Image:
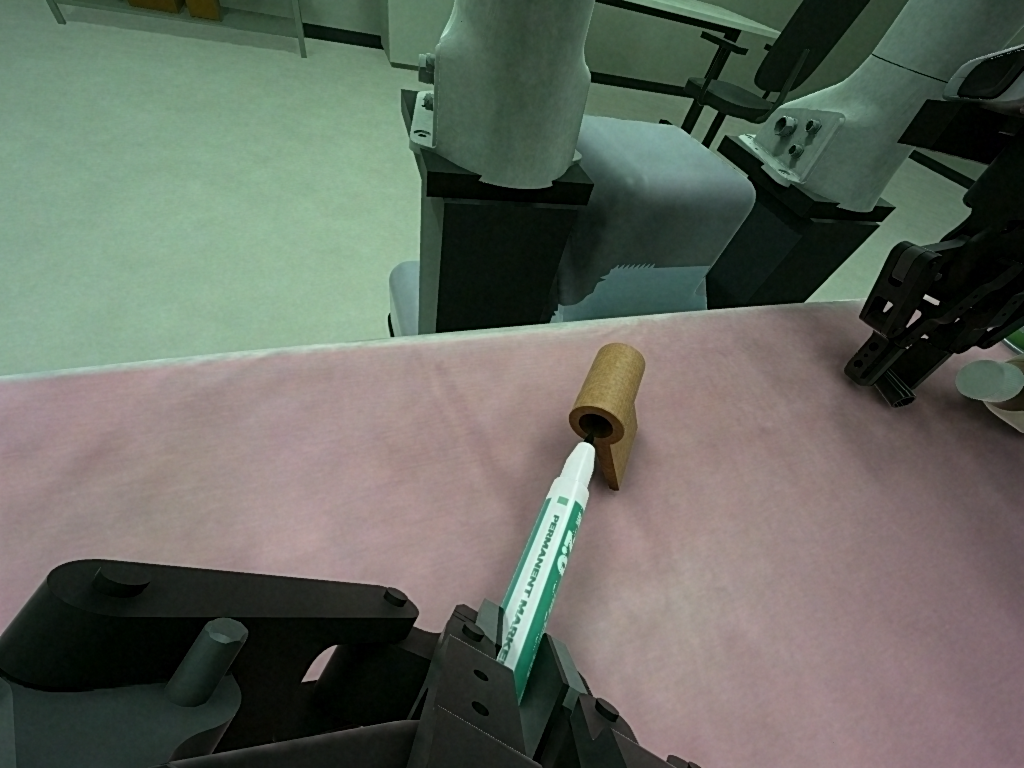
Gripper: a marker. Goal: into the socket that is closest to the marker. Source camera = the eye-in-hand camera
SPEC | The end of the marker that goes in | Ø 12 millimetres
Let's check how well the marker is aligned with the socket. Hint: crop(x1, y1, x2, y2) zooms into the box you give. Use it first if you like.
crop(530, 410, 640, 520)
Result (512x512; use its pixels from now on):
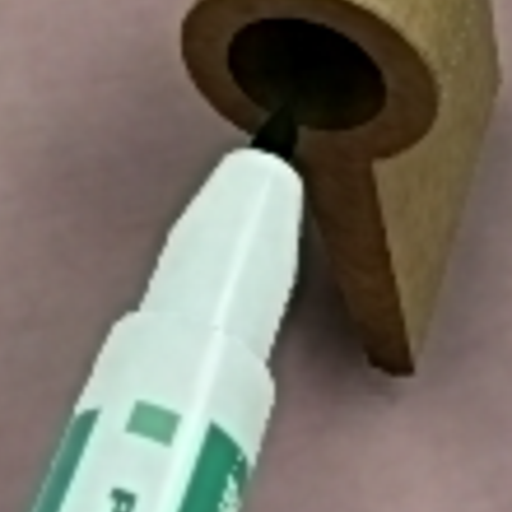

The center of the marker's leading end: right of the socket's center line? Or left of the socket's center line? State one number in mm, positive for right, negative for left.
-0.4

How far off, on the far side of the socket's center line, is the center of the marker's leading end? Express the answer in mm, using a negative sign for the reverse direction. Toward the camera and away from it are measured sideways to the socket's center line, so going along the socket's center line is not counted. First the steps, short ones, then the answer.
Leading end at (287, 109), socket at (305, 75)
Gap along the axis ≈ 2.4 mm
Pushed straight in, it lands at (294, 91)
Its miss has a component of 19.0 px away from the camera
Scale that way ≈ 6.31 px/mm
Offset = 19.0 / 6.31 = 3.0 mm
Final answer: 3.0

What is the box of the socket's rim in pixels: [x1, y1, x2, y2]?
[226, 17, 386, 130]

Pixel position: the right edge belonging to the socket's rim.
(383, 106)

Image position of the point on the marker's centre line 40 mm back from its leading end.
(159, 449)

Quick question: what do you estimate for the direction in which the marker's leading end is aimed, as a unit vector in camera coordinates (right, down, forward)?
[0.41, -0.65, 0.65]

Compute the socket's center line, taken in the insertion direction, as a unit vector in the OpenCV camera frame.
[0.41, -0.65, 0.63]

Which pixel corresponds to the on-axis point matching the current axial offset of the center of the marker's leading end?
(298, 93)
